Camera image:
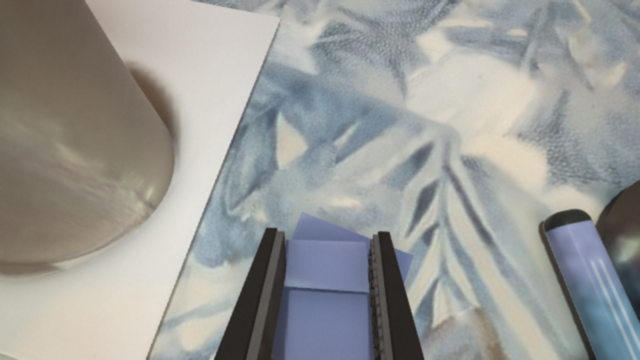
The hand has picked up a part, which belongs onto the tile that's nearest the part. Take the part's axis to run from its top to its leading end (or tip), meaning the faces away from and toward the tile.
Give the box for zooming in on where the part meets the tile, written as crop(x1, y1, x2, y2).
crop(150, 30, 480, 360)
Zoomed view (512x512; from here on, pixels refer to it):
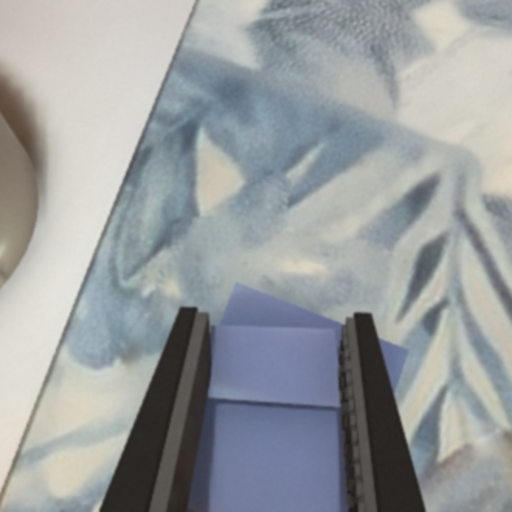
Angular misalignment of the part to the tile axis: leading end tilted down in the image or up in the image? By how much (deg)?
Can't tell exactly from this view: somewhere between 24 deg up and 10 deg down. A closer look or another angle would help.
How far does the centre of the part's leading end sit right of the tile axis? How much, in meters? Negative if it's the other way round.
-0.002
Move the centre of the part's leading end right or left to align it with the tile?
right
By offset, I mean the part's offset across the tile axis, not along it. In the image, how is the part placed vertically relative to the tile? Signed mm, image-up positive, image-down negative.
+12 mm
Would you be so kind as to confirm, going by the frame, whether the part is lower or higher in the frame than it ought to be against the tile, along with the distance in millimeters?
Higher, 12 mm
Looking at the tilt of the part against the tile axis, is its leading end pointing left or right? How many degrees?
Can't tell exactly from this view: probably between 27 deg left and 8 deg right. I'd look again from closer, or from another side.
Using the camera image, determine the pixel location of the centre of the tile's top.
(285, 415)
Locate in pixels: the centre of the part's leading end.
(275, 366)
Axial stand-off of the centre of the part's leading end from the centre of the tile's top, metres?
Unclear when looking along the axis: roughly 0.000 to 0.013 m. A look from the side would help.
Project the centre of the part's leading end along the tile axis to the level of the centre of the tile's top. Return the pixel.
(276, 371)
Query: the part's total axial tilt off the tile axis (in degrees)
1 deg
